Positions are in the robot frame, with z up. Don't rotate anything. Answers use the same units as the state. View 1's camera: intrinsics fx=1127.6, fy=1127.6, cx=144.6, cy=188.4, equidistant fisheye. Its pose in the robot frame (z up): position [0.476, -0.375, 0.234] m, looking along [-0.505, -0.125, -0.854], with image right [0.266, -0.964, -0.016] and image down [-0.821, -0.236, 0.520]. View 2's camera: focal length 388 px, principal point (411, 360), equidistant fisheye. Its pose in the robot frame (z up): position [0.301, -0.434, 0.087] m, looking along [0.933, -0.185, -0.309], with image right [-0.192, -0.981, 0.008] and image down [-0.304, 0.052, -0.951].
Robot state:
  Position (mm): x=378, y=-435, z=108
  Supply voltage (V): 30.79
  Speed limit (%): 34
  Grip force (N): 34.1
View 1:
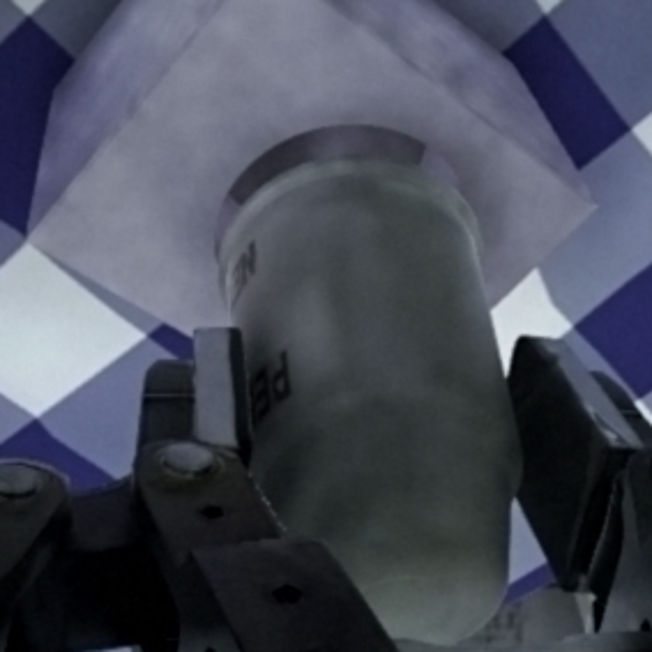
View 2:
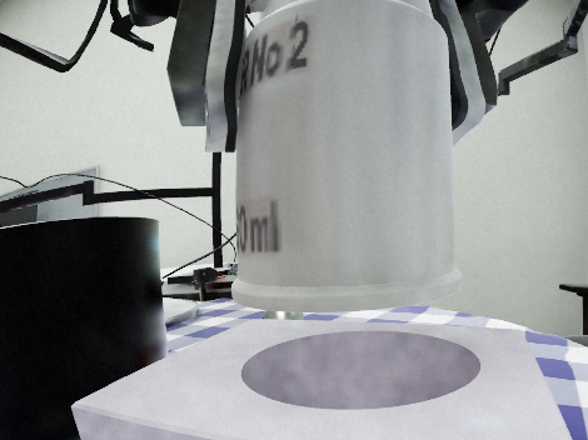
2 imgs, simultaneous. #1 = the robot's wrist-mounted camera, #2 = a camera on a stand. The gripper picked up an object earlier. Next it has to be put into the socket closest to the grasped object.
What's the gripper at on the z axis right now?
108
